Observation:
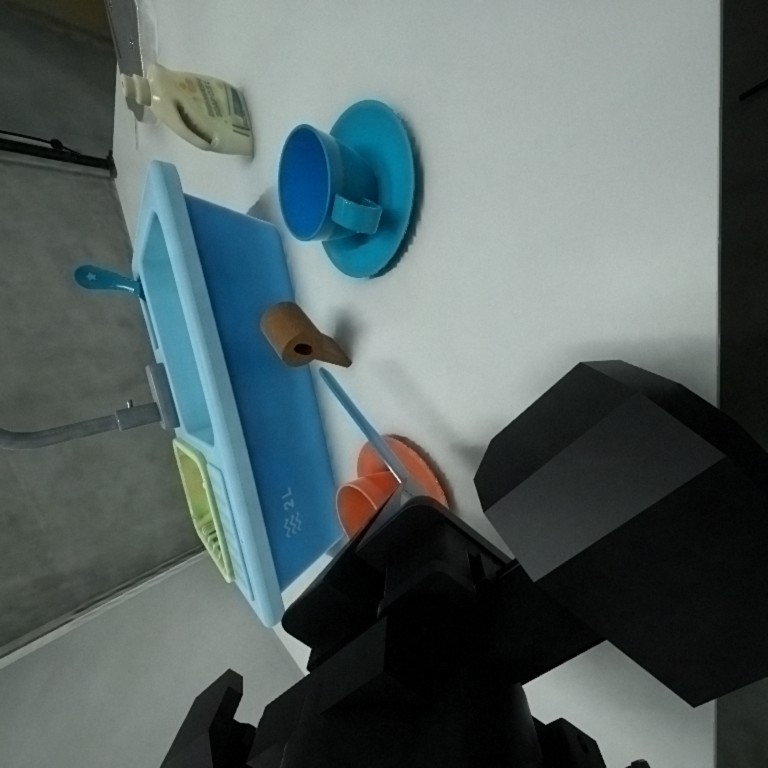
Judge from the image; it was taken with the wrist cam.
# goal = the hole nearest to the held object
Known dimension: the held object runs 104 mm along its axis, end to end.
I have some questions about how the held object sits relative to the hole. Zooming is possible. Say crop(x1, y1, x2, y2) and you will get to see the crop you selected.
crop(270, 300, 390, 420)
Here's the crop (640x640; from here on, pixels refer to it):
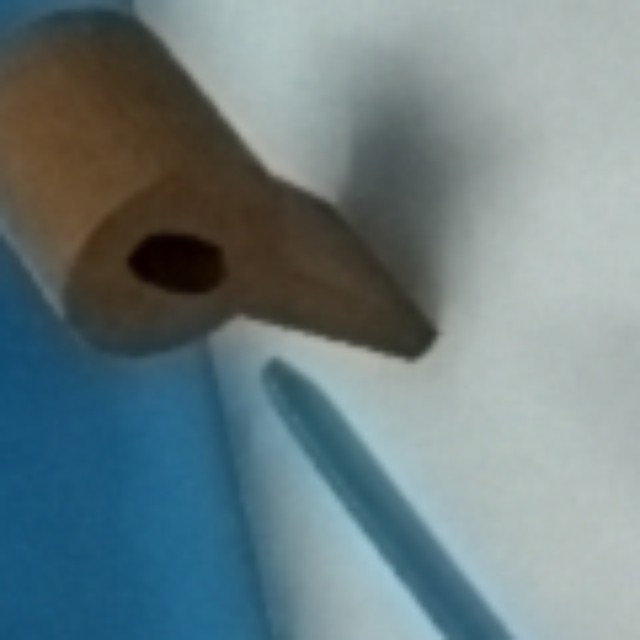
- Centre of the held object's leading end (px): (274, 363)
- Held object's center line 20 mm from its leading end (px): (367, 487)

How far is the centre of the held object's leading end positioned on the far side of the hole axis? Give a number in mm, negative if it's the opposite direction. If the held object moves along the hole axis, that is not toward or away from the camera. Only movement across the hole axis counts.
-8.2

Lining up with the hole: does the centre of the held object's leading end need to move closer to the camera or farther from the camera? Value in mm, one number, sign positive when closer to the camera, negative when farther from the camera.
-8.2
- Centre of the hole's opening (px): (181, 264)
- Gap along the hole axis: 26.4 mm

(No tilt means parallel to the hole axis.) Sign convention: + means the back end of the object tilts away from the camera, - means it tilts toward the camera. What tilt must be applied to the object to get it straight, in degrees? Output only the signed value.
-4.7
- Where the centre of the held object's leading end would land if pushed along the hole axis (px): (166, 222)
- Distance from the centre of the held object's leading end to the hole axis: 8.4 mm
